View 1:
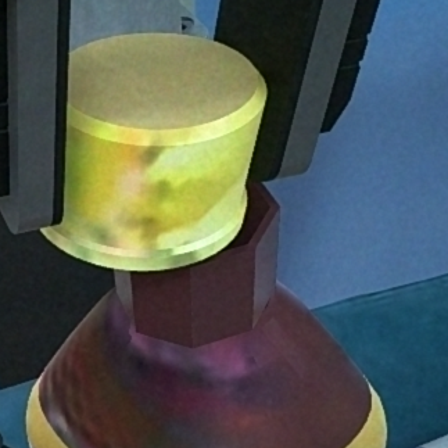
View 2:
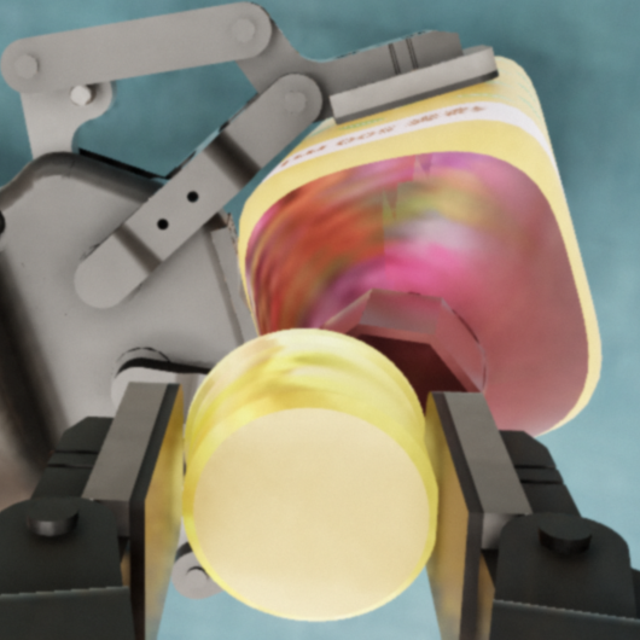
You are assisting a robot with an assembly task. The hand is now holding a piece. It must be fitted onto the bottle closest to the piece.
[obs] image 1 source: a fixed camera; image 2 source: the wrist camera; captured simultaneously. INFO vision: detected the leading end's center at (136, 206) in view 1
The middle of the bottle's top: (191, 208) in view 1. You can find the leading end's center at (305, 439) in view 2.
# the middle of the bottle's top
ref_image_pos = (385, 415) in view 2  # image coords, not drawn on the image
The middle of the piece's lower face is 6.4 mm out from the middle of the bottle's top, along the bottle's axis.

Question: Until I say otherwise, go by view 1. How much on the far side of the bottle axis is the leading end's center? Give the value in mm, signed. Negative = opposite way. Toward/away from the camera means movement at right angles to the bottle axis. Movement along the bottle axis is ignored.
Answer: -5.9
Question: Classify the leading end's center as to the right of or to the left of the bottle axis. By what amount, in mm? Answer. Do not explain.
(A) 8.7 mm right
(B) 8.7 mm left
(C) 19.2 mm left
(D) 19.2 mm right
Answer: B
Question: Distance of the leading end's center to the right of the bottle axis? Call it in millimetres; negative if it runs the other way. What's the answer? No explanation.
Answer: -8.7
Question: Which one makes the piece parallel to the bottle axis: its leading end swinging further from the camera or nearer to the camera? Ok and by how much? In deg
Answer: further, 3.6°
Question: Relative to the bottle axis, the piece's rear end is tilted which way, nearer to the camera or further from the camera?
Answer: further
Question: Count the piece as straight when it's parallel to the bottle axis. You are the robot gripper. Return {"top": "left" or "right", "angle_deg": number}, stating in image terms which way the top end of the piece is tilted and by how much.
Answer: {"top": "right", "angle_deg": 8.6}
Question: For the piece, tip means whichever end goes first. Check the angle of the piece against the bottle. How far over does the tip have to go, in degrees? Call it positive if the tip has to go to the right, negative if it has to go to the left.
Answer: +8.6°
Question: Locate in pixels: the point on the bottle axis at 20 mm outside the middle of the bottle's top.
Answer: (189, 107)
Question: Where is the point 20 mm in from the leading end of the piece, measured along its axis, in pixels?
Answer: (149, 94)
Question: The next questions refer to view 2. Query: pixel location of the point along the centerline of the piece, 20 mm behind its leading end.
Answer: (306, 504)
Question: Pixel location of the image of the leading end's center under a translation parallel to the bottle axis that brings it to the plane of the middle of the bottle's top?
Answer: (312, 422)
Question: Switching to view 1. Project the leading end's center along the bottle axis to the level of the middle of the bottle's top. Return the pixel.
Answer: (138, 236)
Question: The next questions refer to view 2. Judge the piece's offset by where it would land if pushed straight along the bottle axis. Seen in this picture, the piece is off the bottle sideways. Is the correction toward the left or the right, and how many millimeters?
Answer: Toward the right, 9.5 mm
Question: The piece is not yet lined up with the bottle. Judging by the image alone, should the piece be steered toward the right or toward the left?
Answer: Toward the right
